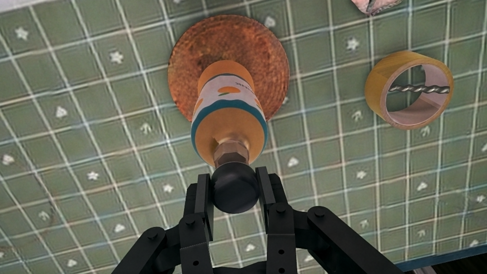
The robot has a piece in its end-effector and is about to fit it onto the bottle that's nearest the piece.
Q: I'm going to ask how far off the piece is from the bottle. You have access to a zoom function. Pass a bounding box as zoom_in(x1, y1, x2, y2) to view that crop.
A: zoom_in(180, 120, 280, 220)
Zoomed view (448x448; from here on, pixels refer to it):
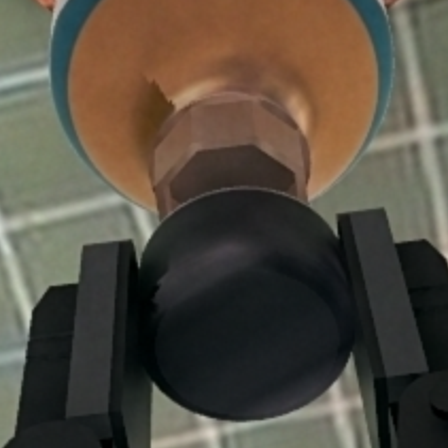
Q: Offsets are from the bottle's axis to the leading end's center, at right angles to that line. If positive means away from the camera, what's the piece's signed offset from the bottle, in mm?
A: +3.0 mm
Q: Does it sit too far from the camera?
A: Yes.
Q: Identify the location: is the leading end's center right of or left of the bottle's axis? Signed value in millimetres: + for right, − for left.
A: +0.5
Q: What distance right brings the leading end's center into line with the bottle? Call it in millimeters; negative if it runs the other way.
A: -0.5
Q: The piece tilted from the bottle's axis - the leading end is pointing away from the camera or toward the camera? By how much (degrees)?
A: toward, 4.1°
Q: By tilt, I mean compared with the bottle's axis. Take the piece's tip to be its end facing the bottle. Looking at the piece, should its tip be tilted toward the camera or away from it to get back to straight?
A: away
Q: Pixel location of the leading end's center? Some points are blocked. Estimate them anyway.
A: x=241, y=266
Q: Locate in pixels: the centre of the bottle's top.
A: x=233, y=205
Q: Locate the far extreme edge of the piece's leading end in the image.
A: x=248, y=345
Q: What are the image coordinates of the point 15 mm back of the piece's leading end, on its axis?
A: x=246, y=333
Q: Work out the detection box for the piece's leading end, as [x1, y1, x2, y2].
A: [140, 182, 342, 345]
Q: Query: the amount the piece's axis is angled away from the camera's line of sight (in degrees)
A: 37.1°
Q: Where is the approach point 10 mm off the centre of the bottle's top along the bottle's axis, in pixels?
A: x=236, y=240
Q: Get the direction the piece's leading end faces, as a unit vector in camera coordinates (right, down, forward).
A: [-0.07, -0.49, 0.87]
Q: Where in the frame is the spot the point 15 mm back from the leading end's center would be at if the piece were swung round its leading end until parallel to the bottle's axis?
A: x=246, y=327
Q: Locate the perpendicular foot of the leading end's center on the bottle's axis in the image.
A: x=237, y=249
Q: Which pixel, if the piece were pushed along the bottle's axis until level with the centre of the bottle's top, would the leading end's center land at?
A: x=238, y=221
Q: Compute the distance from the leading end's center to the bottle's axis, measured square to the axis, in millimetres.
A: 3.1 mm
